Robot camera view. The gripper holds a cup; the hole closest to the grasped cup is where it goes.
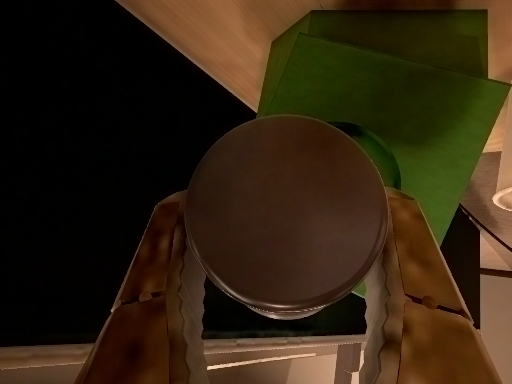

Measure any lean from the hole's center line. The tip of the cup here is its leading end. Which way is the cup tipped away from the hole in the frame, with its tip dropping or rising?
dropping
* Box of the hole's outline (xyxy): [270, 121, 400, 247]
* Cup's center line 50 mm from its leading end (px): (283, 235)
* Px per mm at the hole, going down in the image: 1.7
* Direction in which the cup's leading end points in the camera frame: [0.09, 0.28, 0.95]
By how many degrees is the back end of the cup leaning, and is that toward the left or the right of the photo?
10°, toward the right.
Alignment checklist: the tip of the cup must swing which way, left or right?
right
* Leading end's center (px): (283, 248)
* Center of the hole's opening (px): (331, 183)
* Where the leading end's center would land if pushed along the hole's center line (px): (288, 245)
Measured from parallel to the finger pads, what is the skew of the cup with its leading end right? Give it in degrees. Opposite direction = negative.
-2
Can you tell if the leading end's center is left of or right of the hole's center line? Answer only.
Left
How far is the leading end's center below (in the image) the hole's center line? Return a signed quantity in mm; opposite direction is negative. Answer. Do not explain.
37.2
